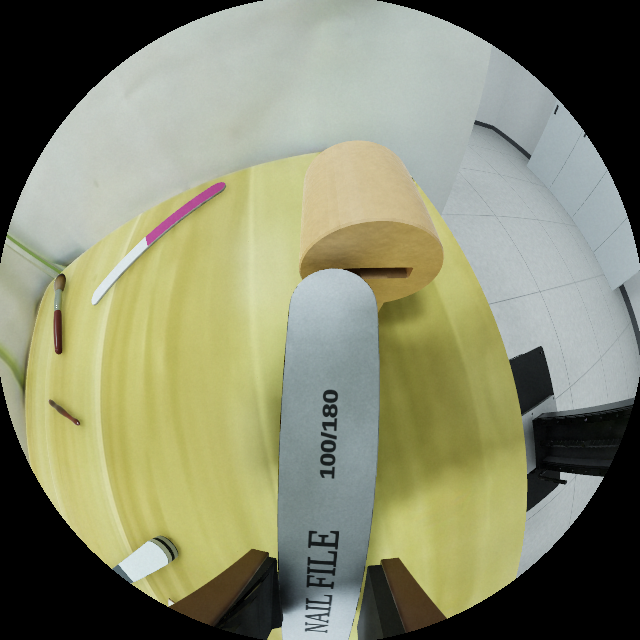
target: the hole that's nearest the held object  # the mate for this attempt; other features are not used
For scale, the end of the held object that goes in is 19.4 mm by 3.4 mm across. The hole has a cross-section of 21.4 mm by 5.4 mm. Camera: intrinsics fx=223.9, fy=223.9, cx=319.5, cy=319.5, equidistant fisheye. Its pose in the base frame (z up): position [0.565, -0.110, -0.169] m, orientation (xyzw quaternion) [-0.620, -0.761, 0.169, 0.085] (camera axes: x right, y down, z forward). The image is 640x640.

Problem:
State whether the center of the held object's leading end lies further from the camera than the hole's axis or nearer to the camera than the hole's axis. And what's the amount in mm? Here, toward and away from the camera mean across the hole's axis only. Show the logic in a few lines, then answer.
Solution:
Leading end at [333, 271], hole at [373, 273]
Gap along the axis ≈ 2.4 mm
Pushed straight in, it lands at [333, 263]
Its miss has a component of 13.3 px nearer to the camera
Scale that way ≈ 2.18 px/mm
Offset = 13.3 / 2.18 = 6.1 mm
Answer: nearer, 6.1 mm
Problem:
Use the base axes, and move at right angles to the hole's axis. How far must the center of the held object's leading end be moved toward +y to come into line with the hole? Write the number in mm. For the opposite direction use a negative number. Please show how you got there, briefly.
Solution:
Move to the right ≈ 9.9 mm, along [-0.23, 0.97, 0.11]
Move further from the camera ≈ 6.1 mm, along [-0.03, 0.11, -0.99]
y: 9.9 × 0.97 + 6.1 × 0.11 = 10.3 mm
Answer: 10.3
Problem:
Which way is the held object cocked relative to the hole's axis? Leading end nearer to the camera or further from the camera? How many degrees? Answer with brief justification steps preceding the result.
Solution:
If it were straight, the held object would be seen about 56° from end-on
It's seen about 57° from end-on
Its tail end leans 57 - 56 = 1° further from the camera, so its leading end points nearer to the camera
Answer: nearer, 1°
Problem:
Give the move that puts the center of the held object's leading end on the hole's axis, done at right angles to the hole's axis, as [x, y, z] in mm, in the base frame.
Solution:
[-2.4, 10.3, -5.0]
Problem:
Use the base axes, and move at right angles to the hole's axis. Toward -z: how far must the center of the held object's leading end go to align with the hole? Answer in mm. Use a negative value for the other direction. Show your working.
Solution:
Move to the right ≈ 9.9 mm, along [-0.23, 0.97, 0.11]
Move further from the camera ≈ 6.1 mm, along [-0.03, 0.11, -0.99]
z: 9.9 × 0.11 + 6.1 × -0.99 = -4.9 mm
Answer: 4.9
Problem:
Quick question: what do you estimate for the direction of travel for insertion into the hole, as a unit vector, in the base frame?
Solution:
[-0.97, -0.23, 0.00]
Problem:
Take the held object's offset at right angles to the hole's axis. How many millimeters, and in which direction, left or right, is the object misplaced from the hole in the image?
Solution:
9.9 mm, left
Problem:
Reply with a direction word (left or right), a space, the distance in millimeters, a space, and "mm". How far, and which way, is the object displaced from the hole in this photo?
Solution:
left 9.9 mm
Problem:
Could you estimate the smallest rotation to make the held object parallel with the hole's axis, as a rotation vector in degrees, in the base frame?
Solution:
[0, -1, 3]
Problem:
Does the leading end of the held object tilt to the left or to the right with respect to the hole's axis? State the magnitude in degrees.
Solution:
right, 3°
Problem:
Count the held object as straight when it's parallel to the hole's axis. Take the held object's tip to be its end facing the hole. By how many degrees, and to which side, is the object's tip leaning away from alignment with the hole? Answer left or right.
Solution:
3 degrees, right
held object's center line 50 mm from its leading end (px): [326, 494]
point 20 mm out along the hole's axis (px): [382, 346]
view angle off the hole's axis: 58°
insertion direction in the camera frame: [-0.01, -0.93, 0.37]
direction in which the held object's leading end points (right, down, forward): [0.04, -0.94, 0.35]
